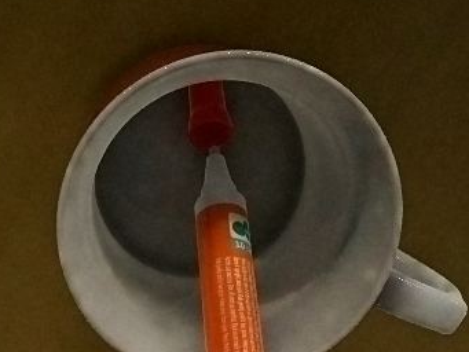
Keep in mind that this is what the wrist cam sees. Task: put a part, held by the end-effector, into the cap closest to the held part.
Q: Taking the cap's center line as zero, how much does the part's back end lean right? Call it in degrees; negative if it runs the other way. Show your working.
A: Leading end at (214, 148)
50 mm back along its center line: (226, 270)
If it were straight, that would be at (227, 275)
The difference has a component of 0.9 px left
At about 3.27 px/mm, that's 0.9 / 3.27 = 0.3 mm
Its back end leans asin(0.3 / 50) = 0° that way
Answer: 0
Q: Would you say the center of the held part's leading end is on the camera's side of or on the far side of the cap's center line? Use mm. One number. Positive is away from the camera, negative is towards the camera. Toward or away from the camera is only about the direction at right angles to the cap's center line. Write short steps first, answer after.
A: Leading end at (214, 148), cap at (210, 134)
Gap along the axis ≈ 4.4 mm
Pushed straight in, it lands at (213, 138)
Its miss has a component of 3.7 px away from the camera
Scale that way ≈ 1.97 px/mm
Offset = 3.7 / 1.97 = 1.9 mm
Answer: 1.9
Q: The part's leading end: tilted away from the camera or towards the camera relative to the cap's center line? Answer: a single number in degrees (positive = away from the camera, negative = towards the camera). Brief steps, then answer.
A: If it were straight, the part would be seen about 50° from end-on
It's seen about 47° from end-on
Its back end leans 50 - 47 = 3° towards the camera, so its leading end points away from the camera
Answer: 3
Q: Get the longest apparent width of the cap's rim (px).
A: 37
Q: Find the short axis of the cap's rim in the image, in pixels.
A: 25
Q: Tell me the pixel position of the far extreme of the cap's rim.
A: (212, 147)
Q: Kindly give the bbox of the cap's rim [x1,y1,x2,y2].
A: [192, 121, 229, 147]
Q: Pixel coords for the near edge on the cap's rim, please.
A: (209, 121)
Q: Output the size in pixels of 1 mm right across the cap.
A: 2.9
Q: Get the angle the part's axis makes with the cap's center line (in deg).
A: 4
